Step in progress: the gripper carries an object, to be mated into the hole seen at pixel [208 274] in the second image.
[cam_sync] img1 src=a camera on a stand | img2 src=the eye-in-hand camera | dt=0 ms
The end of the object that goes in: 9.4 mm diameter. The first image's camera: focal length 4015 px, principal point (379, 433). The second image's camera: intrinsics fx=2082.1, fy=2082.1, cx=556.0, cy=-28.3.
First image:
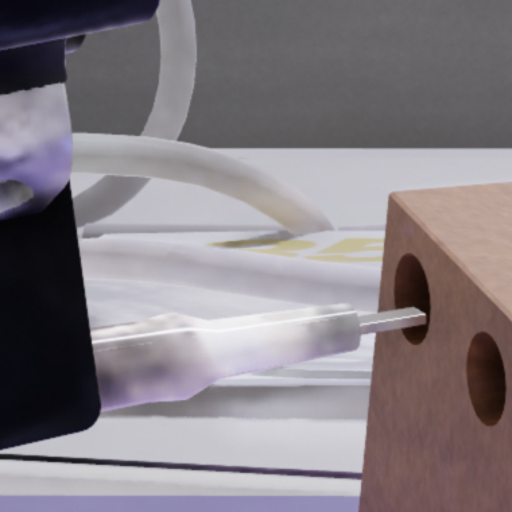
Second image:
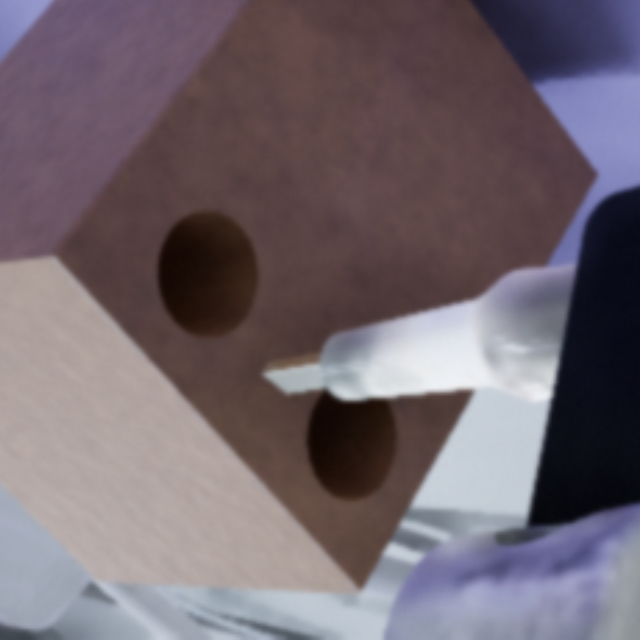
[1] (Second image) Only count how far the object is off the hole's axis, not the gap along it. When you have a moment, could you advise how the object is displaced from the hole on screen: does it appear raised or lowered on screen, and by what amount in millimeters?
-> Lowered, 9 mm
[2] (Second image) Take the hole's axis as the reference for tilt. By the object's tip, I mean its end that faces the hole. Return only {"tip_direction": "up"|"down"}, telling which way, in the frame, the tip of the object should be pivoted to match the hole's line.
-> {"tip_direction": "up"}
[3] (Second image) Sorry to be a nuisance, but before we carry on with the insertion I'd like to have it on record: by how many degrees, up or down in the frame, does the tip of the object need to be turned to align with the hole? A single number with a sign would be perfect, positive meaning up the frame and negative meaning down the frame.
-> +4°
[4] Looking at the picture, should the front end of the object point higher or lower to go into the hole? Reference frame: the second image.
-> higher
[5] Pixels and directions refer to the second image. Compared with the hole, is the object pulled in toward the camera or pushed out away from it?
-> Pushed out
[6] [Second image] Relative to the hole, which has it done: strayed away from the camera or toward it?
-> away
